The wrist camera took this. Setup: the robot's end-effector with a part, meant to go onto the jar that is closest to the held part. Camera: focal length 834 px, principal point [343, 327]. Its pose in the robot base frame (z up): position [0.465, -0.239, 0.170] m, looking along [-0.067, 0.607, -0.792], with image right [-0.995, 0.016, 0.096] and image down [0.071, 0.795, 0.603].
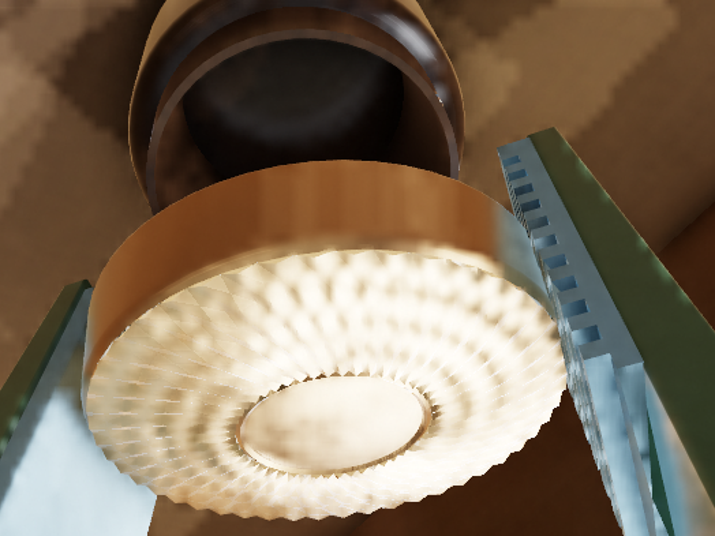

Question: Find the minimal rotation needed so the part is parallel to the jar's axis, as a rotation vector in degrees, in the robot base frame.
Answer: [15, 1, 0]
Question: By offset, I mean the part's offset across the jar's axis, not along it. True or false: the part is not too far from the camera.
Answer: False
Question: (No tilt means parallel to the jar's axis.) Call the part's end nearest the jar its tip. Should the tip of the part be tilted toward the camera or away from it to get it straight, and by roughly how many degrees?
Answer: Away from the camera, 14.9°
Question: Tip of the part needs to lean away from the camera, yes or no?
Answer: Yes
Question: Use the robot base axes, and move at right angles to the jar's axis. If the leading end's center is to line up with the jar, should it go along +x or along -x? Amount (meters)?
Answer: +x, 0.0001 m
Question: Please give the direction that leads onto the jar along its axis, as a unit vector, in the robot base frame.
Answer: [0.00, 0.00, -1.00]
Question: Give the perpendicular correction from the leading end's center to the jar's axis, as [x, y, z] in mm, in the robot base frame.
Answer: [0.1, -3.4, 0.0]
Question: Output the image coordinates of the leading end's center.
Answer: [322, 332]
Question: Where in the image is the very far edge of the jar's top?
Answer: [320, 312]
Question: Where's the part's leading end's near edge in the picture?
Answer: [300, 159]
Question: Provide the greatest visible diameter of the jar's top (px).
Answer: 313 px
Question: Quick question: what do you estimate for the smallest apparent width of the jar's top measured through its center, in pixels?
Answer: 280 px
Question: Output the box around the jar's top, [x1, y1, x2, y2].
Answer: [145, 30, 455, 311]
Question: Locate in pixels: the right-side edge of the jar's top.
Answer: [460, 167]
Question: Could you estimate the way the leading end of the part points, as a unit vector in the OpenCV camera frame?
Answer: [-0.11, -0.79, 0.61]
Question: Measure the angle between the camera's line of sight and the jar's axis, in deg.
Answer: 27.8°
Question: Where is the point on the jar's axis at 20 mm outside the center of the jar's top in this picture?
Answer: [314, 258]
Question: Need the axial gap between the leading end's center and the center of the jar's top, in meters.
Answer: 0.0314 m
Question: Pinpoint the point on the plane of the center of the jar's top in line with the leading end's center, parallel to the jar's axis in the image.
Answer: [306, 206]
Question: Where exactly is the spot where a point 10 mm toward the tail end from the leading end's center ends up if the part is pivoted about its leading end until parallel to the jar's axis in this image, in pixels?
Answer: [329, 385]
